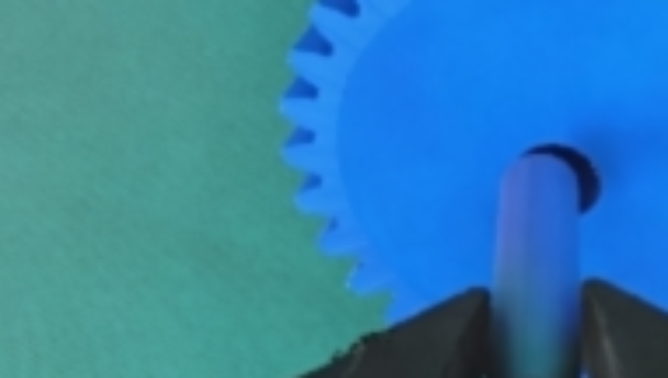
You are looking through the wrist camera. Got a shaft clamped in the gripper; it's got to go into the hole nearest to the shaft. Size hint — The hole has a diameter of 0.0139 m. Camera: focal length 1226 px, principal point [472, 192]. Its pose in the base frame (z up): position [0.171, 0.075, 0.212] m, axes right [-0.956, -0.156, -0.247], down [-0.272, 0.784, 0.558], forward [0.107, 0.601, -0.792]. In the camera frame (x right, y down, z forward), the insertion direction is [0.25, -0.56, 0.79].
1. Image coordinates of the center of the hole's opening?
[556, 182]
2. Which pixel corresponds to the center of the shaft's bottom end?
[539, 185]
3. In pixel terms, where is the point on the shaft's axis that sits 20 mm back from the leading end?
[537, 259]
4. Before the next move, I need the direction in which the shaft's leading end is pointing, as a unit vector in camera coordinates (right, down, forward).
[0.06, -0.53, 0.84]
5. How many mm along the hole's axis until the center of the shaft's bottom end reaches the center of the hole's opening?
9.3 mm
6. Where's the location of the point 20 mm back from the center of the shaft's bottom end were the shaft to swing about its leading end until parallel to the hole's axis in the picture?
[511, 262]
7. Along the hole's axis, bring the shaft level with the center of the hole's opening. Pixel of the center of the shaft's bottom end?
[551, 154]
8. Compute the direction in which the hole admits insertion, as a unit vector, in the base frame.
[0.00, 0.00, -1.00]
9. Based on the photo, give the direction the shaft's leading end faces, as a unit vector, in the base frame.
[0.18, 0.08, -0.98]
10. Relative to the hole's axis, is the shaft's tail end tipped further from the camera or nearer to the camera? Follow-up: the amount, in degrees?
5.5° nearer
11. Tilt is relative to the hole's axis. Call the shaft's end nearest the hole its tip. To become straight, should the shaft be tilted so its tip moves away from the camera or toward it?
It should be tilted so its tip moves toward the camera.
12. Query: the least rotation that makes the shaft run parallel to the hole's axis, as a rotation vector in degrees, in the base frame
[-5, 10, 0]
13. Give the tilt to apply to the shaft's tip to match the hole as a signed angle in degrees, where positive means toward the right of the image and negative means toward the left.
+9.8°
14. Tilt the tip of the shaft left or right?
Right
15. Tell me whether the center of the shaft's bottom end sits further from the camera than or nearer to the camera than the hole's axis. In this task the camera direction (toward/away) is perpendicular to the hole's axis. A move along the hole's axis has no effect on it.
Nearer
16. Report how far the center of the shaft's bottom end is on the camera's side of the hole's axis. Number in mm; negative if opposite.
5.0
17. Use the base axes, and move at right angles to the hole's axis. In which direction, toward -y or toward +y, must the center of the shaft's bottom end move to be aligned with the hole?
+y
